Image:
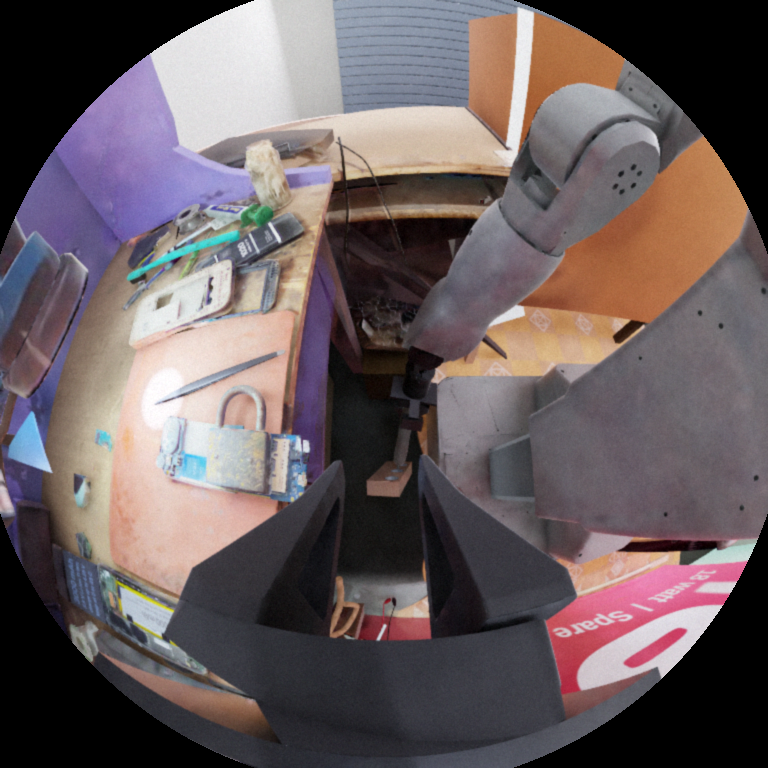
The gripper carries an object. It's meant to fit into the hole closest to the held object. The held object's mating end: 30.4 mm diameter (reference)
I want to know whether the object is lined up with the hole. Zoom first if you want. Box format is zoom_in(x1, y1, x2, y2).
zoom_in(340, 420, 440, 520)
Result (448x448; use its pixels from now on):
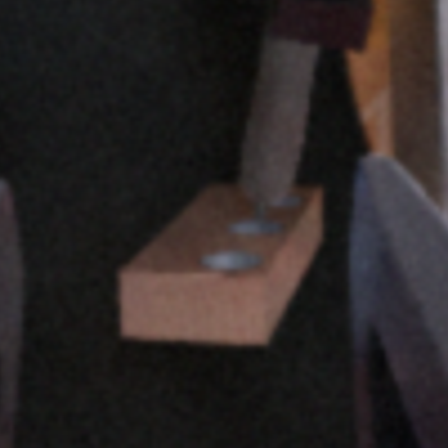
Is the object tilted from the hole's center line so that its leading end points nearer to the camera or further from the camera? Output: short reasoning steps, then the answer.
If it were straight, the object would be seen about 76° from end-on
It's seen about 67° from end-on
Its tail end leans 76 - 67 = 9° nearer to the camera, so its leading end points further from the camera
So: further
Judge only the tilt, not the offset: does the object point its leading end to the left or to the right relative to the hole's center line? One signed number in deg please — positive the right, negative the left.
-11
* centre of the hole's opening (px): [256, 227]
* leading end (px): [258, 220]
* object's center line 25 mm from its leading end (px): [266, 181]
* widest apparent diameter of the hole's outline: 54 px
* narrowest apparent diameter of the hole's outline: 13 px
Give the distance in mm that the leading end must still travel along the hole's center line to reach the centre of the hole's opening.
Hard to tell from this far: probably 0 to 64 mm. A closer look would help.
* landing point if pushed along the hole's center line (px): [258, 228]
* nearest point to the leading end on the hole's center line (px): [256, 219]
